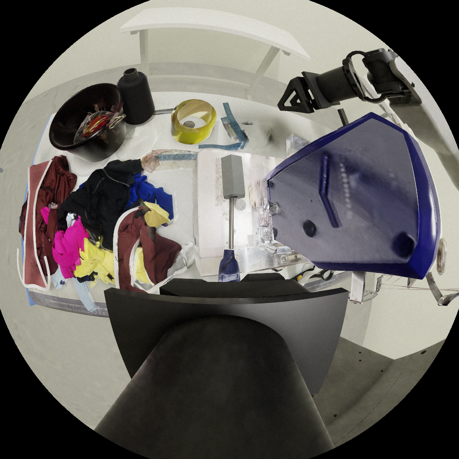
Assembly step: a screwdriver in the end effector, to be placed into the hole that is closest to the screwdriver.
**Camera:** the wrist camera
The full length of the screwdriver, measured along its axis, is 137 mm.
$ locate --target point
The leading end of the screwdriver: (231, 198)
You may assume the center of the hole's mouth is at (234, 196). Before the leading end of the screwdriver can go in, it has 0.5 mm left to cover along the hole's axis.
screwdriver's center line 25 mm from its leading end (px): (231, 221)
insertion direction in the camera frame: [-0.07, -1.00, 0.05]
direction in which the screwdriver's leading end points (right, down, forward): [0.00, -0.99, 0.15]
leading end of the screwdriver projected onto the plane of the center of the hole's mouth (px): (231, 197)
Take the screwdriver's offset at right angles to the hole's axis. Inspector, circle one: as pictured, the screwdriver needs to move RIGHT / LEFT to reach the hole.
Right
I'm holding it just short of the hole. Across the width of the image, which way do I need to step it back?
To the right.
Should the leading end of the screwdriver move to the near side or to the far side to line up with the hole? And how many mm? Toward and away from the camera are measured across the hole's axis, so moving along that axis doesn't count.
Hard to tell from this view: probably between 16.0 mm to the near side and 2.0 mm to the far side. I'd look again from closer, or from another side.
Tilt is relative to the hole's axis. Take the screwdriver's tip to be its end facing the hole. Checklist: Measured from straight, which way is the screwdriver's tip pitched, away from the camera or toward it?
The tip is pitched 6° away from the camera.
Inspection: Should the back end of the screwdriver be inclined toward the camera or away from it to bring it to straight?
The back end should be inclined 6° away from the camera.
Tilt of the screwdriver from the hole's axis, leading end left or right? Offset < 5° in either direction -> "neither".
neither
